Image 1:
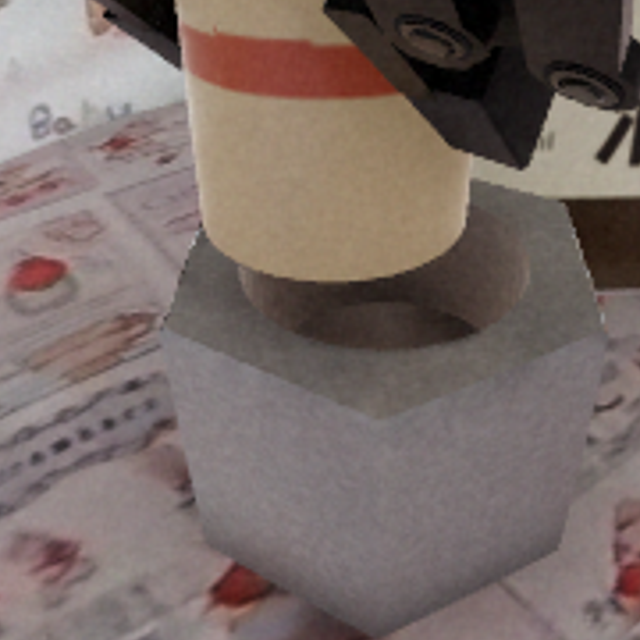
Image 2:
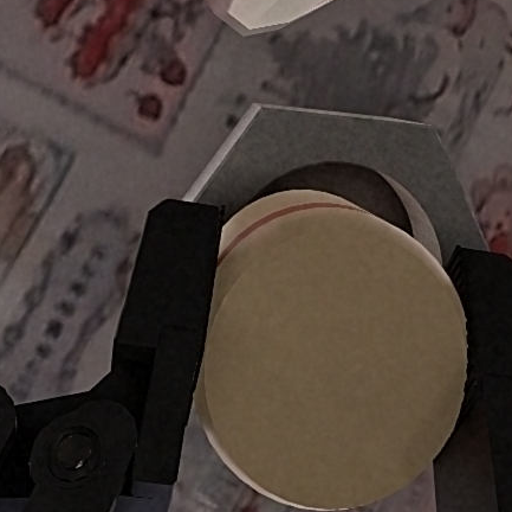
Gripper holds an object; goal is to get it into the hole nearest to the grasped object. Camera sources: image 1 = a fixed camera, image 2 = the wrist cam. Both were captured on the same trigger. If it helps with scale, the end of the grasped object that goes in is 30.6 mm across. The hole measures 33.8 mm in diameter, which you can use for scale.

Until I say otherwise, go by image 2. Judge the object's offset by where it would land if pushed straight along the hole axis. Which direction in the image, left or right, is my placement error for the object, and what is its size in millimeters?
Left, 5.5 mm

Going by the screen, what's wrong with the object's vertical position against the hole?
It's low
